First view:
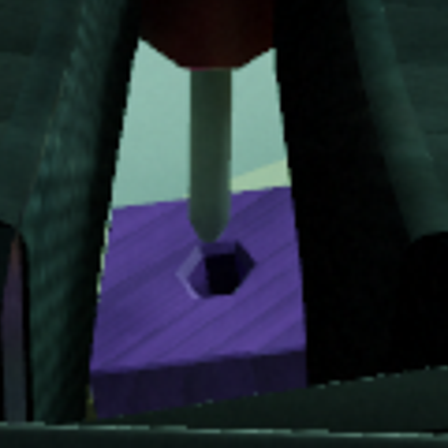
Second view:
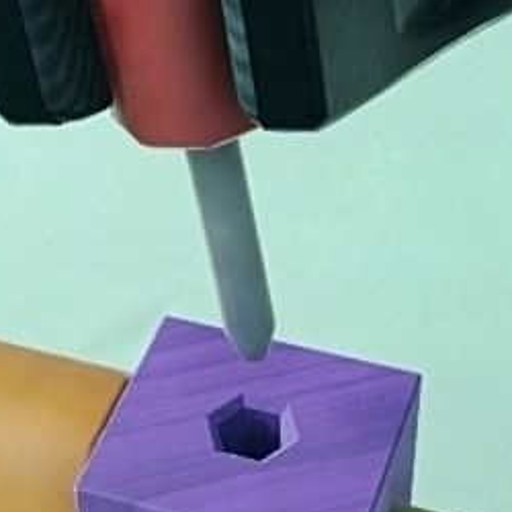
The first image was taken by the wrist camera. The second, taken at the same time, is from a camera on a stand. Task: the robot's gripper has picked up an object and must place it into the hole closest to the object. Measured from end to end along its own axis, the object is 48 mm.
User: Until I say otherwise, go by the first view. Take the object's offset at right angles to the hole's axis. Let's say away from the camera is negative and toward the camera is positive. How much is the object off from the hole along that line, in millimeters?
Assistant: +2.5 mm
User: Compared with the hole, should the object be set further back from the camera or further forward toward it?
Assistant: Further back
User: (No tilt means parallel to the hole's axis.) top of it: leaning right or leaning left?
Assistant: right
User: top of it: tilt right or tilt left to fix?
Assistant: left
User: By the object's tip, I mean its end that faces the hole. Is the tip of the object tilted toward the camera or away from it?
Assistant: away
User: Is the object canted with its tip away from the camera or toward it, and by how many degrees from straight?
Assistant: Tip away from the camera, 6°
